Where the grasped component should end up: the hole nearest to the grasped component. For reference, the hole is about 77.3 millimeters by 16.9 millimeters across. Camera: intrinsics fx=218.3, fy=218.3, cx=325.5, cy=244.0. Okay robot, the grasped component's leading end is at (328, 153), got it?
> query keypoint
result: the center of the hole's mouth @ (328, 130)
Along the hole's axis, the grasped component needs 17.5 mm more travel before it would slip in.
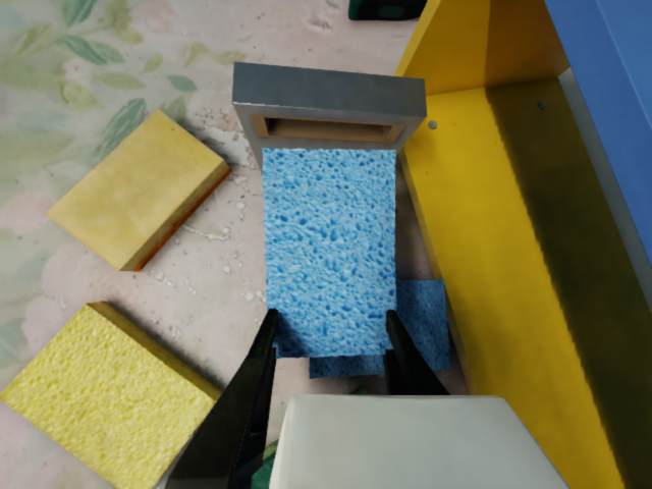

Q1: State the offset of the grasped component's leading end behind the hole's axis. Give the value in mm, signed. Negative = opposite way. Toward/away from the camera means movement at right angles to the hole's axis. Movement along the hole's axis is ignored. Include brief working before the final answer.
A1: Leading end at (328, 153), hole at (328, 130)
Gap along the axis ≈ 17.5 mm
Pushed straight in, it lands at (328, 126)
Its miss has a component of 4.2 px toward the viewer
Scale that way ≈ 1.06 px/mm
Offset = 4.2 / 1.06 = 4.0 mm
=> -4.0
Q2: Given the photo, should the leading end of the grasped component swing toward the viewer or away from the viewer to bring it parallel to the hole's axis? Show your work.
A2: If it were straight, the grasped component would be seen about 60° from end-on
It's seen about 69° from end-on
Its back end leans 69 - 60 = 9° away from the viewer, so its leading end points toward the viewer
=> Away
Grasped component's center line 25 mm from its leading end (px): (329, 195)
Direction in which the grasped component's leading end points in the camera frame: [-0.02, -1.00, -0.02]
